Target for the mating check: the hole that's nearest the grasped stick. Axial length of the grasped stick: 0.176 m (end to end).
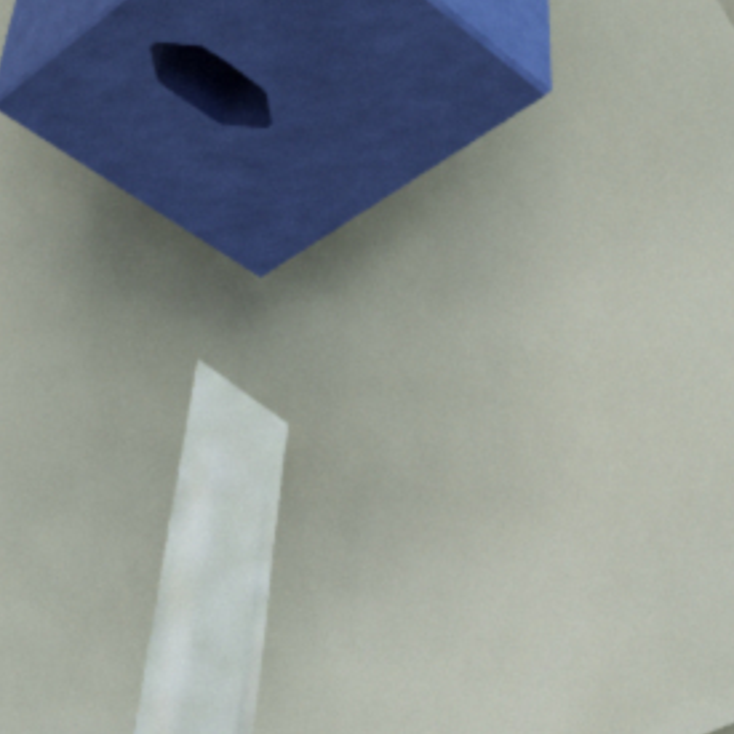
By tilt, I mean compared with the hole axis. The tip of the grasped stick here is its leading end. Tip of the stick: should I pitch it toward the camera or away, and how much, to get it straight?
Toward, 9°
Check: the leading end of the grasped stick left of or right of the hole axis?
right
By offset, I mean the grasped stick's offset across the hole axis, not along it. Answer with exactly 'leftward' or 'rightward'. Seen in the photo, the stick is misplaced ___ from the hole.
rightward
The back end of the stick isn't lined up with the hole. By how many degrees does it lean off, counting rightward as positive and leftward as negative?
-2°
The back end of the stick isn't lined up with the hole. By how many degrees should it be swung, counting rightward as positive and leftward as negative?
+2°
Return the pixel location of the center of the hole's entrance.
(212, 86)
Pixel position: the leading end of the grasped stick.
(243, 393)
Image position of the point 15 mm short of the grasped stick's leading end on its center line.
(219, 560)
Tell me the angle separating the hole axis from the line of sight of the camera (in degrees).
45
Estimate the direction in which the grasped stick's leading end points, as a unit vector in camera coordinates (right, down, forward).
[0.01, -0.65, 0.76]
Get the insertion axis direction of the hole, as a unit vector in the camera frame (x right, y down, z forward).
[0.01, -0.76, 0.65]
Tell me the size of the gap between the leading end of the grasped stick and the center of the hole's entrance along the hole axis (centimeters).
3.04
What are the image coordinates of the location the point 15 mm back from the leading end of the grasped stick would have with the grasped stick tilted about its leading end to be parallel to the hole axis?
(222, 581)
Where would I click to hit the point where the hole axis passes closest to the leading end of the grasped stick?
(169, 390)
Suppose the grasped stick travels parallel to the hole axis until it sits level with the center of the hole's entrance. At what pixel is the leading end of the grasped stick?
(275, 88)
